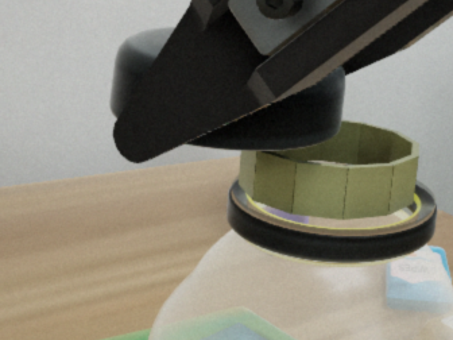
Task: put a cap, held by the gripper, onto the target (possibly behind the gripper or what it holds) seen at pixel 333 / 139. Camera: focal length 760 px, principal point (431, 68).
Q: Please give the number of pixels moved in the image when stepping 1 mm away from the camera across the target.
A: 1.4

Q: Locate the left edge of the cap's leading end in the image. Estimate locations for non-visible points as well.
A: (112, 101)

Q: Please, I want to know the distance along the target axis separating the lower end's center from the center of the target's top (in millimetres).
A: 5.3

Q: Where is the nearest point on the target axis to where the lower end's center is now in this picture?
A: (336, 113)

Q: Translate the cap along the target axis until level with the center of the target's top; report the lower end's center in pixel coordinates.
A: (227, 143)

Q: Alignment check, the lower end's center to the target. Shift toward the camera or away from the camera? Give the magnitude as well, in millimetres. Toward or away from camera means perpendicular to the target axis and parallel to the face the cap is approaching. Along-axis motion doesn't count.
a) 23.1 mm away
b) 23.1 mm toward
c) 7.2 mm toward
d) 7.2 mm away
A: d

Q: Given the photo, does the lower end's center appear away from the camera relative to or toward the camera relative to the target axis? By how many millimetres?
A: 7.2 mm toward

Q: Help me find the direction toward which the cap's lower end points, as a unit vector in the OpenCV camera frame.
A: [-0.16, 0.97, 0.18]

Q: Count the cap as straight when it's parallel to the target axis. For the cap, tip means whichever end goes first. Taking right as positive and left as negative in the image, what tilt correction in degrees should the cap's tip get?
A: 2°

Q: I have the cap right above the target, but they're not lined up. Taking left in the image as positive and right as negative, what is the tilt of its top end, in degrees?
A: -2°

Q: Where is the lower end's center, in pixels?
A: (229, 115)

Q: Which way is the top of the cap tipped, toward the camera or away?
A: toward

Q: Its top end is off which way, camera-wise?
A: Toward the camera.

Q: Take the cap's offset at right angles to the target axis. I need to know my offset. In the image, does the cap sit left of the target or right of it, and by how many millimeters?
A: Left of it, 20.0 mm

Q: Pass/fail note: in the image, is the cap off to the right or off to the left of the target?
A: Off to the left
